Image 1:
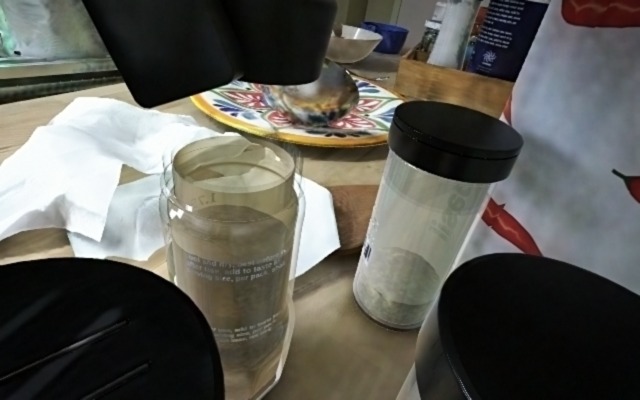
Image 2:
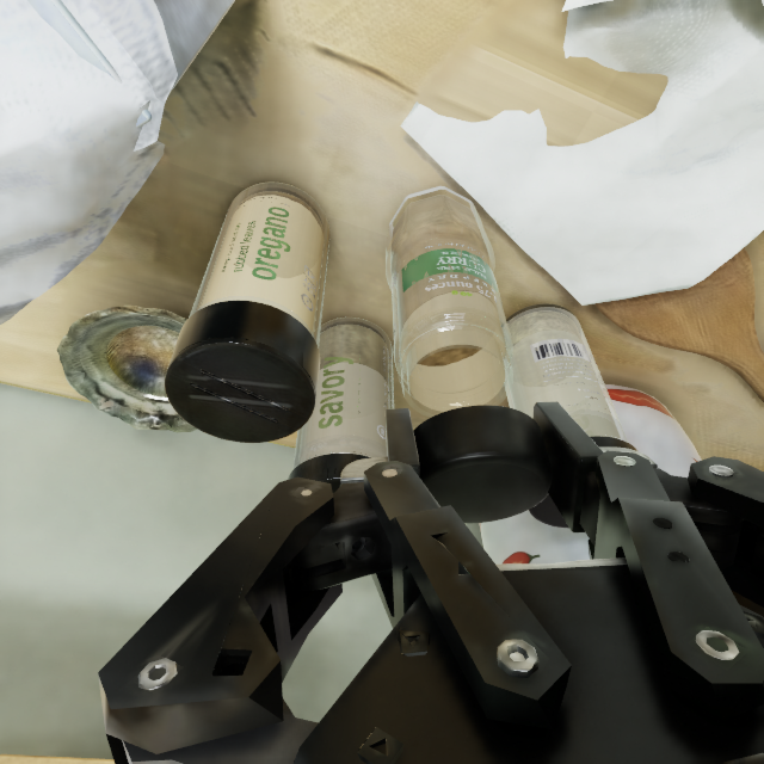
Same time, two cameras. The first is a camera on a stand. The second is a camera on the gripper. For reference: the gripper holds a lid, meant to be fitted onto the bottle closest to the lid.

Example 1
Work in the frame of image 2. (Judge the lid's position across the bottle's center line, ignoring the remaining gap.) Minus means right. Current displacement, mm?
-1.9 mm
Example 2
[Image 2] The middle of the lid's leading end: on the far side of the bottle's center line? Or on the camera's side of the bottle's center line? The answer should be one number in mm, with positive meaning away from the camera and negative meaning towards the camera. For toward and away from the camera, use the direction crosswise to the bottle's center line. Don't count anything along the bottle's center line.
-0.3
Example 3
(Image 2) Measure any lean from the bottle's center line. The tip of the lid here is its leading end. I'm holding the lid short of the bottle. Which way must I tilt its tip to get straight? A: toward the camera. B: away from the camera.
B
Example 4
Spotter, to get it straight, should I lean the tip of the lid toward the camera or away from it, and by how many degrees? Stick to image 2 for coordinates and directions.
Away from the camera, 6°
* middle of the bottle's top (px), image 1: (236, 154)
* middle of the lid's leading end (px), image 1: (237, 54)
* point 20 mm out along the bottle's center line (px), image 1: (236, 80)
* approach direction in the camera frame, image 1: [-0.14, 0.82, 0.55]
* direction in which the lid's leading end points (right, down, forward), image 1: [-0.24, 0.81, 0.54]
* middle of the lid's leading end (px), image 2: (472, 444)
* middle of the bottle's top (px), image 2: (457, 384)
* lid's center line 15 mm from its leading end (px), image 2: (479, 489)
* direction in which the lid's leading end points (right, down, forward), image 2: [-0.03, -0.78, 0.62]
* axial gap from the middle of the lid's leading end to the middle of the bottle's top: 25.7 mm
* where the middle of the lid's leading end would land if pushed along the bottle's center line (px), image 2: (462, 383)
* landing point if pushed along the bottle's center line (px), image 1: (236, 151)
